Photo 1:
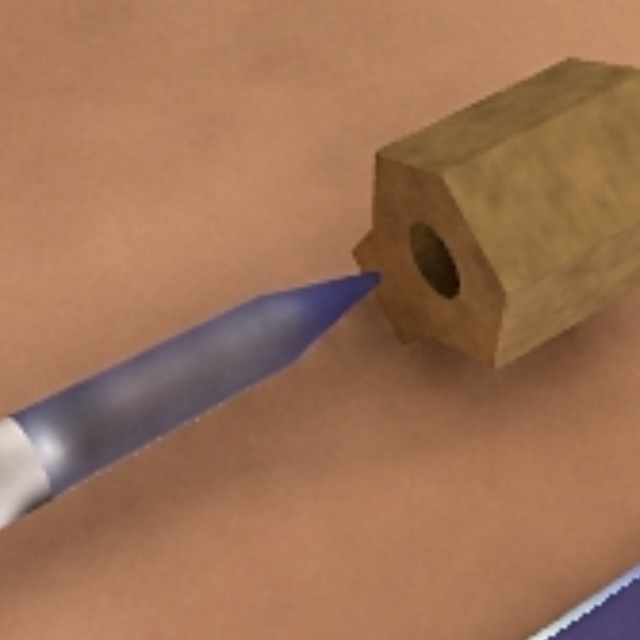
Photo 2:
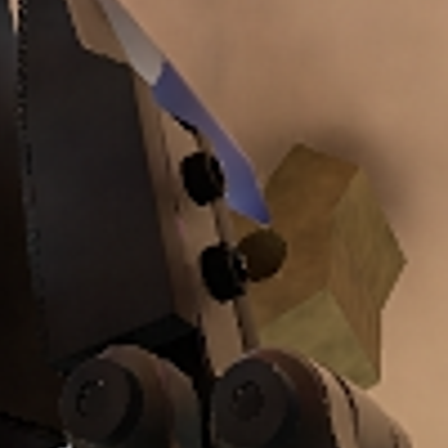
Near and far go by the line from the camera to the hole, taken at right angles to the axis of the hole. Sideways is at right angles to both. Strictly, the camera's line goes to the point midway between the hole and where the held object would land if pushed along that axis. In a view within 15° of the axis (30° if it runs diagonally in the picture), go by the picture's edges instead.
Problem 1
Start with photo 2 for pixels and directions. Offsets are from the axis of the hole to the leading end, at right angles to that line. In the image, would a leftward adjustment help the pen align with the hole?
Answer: Yes

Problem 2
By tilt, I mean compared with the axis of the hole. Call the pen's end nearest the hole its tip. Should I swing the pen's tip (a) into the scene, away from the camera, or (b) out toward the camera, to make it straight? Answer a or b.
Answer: b

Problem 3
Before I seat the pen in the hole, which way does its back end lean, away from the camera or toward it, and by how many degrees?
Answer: Toward the camera, by 3 degrees.

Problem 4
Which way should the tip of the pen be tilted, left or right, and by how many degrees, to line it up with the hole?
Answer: Left, 7 degrees

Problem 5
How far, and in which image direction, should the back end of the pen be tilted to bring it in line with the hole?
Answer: 7° to the right

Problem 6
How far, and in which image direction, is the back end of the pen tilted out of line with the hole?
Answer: 7° to the left
